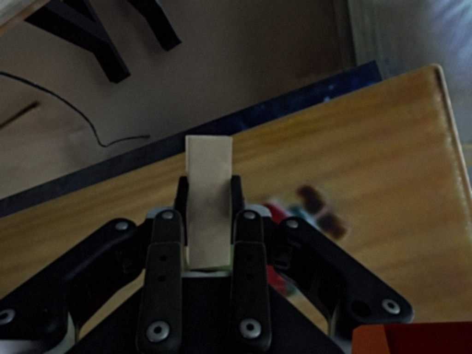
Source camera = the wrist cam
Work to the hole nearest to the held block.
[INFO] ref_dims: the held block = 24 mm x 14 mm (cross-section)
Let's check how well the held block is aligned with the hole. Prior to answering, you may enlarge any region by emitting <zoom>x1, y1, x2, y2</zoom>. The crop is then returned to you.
<zoom>100, 110, 330, 340</zoom>
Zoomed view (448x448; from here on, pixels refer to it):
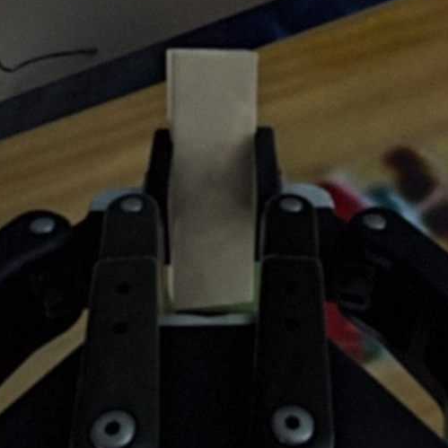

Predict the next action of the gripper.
Roll the held block 18° clockwise, as seen from its back end. Then slide it straight in.

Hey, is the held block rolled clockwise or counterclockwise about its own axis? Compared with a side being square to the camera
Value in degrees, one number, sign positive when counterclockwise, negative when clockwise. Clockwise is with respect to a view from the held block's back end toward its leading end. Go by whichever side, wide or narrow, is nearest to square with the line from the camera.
10

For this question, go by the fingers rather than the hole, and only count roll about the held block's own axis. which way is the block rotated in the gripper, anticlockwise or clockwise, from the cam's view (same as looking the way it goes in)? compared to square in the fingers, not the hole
anticlockwise

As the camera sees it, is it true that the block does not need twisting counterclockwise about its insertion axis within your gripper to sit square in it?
Yes
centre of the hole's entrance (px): (211, 323)
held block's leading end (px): (209, 296)
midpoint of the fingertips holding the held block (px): (214, 153)
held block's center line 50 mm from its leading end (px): (210, 136)
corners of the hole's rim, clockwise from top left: (175, 310), (253, 313), (250, 337), (164, 333)
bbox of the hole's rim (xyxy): [164, 310, 253, 337]
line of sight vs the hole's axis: 64°
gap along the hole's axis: 9.0 mm
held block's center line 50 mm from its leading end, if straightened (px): (210, 135)
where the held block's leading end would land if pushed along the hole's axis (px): (209, 323)
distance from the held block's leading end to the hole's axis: 0.5 mm
